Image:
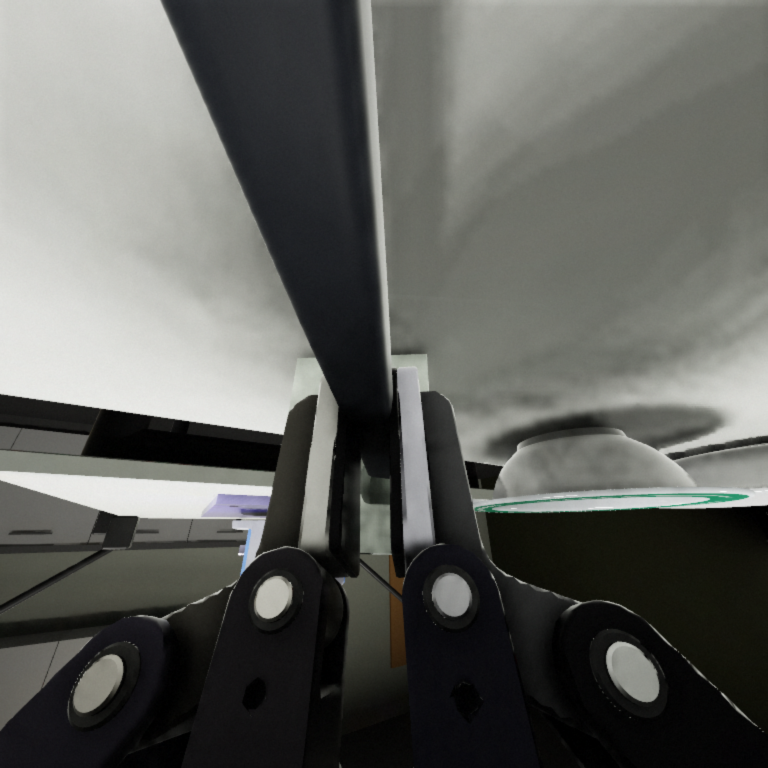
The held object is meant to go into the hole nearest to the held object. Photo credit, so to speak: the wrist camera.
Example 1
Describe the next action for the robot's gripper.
Tilt the held object's tail end 5.4° down in the image, pivoting on its leading end. Roll it 4.9° counterclockwise, as seen from its tail end. Move the held object 5 mm down in the image. Then guide it straight in.
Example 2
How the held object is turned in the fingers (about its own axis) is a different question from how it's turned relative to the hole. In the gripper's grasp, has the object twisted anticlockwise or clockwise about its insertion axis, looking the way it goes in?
Clockwise
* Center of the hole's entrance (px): (382, 482)
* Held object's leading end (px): (382, 465)
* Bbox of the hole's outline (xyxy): [360, 462, 403, 504]
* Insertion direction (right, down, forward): [0.09, 0.44, 0.89]
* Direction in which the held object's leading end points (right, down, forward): [0.07, 0.53, 0.85]
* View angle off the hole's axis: 9.6°
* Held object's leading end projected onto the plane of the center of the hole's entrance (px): (382, 466)
